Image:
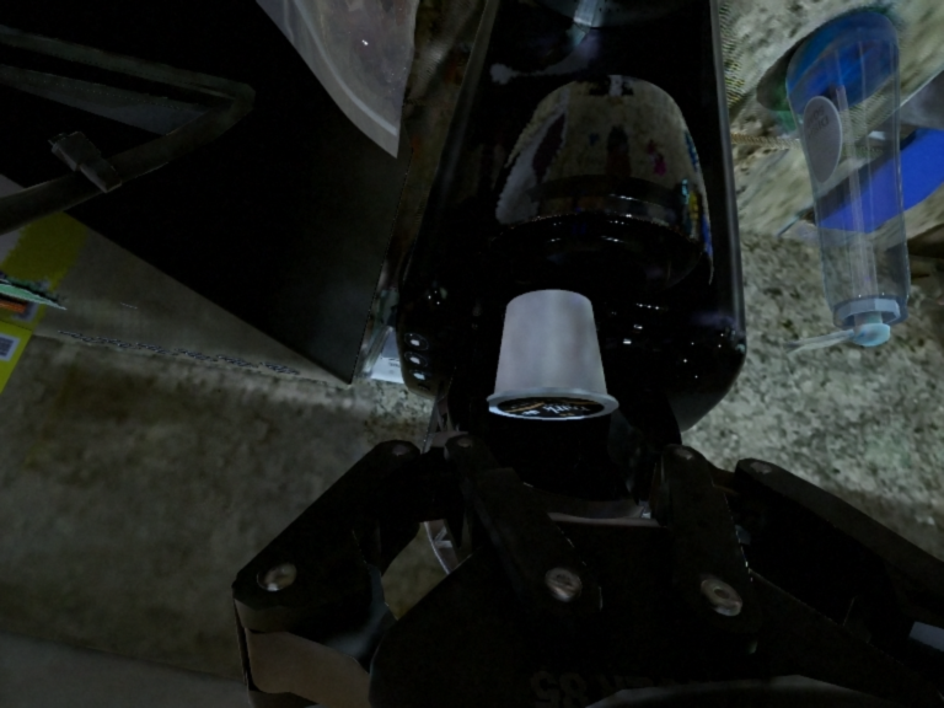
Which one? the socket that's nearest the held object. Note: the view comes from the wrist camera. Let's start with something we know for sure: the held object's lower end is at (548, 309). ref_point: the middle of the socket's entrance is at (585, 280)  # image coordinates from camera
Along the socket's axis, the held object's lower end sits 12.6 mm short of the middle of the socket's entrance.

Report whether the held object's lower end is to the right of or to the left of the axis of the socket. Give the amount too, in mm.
Left, 14 mm
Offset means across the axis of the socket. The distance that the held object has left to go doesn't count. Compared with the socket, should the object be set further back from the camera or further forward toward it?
Further forward
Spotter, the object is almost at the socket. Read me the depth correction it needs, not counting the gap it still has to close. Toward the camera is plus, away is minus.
+4 mm
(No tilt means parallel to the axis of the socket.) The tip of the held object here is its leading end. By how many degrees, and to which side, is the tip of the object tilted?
7° to the left
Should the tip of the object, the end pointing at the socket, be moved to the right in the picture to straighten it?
Yes
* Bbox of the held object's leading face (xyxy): [506, 289, 591, 325]
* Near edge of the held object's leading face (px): (548, 289)
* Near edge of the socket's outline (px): (591, 250)
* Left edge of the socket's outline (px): (529, 276)
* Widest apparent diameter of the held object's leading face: 86 px
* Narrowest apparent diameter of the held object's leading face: 36 px
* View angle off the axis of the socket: 62°
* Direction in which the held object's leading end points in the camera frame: [0.05, -0.95, 0.32]
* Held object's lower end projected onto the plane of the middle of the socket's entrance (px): (551, 283)
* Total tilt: 7°
